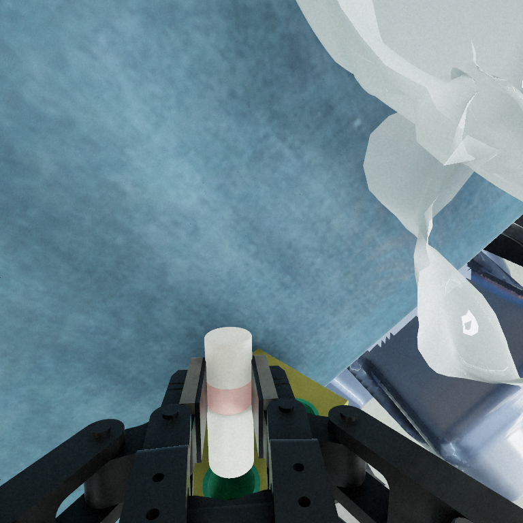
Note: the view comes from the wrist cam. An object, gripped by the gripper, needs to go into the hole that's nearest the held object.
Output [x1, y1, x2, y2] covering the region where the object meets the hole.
[80, 253, 350, 523]
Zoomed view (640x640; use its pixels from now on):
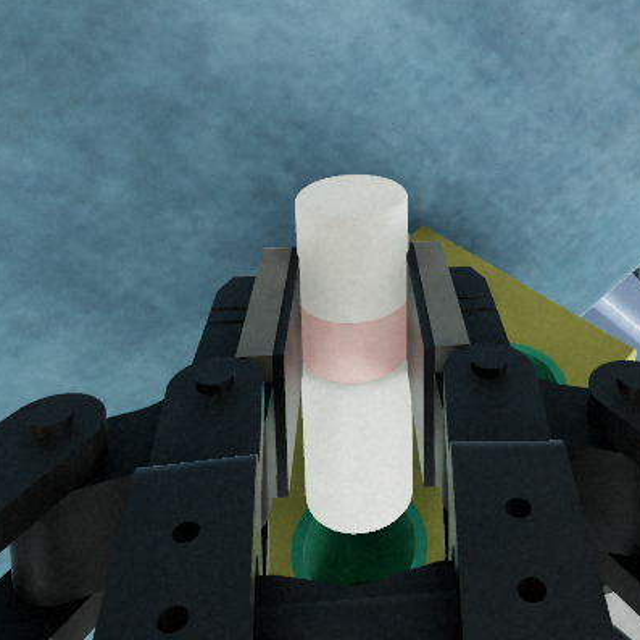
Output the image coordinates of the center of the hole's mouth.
(359, 543)
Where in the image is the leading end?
(359, 494)
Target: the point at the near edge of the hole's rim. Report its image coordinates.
(362, 603)
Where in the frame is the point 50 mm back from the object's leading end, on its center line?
(353, 247)
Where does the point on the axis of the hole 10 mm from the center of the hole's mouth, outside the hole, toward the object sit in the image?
(358, 510)
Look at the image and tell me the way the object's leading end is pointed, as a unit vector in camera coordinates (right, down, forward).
[0.01, 0.98, 0.19]
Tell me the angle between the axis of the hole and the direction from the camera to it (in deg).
33 deg
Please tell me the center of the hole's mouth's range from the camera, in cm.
19.0 cm
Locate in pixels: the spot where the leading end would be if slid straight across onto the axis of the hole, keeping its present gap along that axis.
(357, 495)
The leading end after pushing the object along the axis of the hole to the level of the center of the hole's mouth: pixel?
(361, 542)
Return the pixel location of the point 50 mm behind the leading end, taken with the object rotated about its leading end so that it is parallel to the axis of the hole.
(351, 289)
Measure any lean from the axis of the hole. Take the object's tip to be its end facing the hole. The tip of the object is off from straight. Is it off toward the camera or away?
toward
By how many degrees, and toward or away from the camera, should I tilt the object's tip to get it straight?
14 degrees, away from the camera.
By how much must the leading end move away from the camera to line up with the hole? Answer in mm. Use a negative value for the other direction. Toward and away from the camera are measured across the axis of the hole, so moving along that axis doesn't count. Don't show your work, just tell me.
-0.2
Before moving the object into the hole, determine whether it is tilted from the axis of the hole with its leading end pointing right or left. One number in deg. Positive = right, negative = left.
-1
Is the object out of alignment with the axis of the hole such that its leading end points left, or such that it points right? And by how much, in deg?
left, 1 deg
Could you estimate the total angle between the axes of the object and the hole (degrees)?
14 deg
